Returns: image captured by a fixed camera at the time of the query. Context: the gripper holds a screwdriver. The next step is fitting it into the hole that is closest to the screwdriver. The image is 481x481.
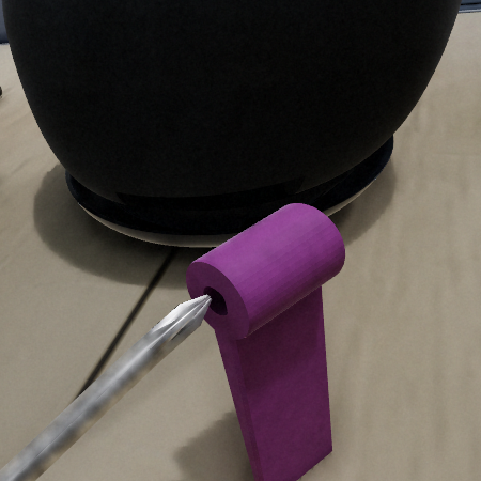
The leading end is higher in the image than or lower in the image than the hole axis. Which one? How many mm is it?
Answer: 1.3 mm higher

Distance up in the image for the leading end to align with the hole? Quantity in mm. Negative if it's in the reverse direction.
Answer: -1.3

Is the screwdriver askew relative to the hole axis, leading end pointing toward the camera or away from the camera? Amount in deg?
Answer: 10° toward

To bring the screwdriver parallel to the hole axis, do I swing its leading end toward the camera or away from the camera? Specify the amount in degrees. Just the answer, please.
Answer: 10° away

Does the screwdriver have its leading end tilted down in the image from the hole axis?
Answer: No

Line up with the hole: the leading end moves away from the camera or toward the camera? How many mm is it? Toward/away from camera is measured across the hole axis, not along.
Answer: 1.0 mm away

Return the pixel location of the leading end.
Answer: (209, 297)

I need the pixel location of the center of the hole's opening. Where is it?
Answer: (215, 301)

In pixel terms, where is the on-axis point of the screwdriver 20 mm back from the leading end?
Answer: (131, 370)

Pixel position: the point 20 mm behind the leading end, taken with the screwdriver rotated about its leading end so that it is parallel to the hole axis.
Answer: (122, 352)

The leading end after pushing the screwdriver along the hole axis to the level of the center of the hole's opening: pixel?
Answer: (213, 294)
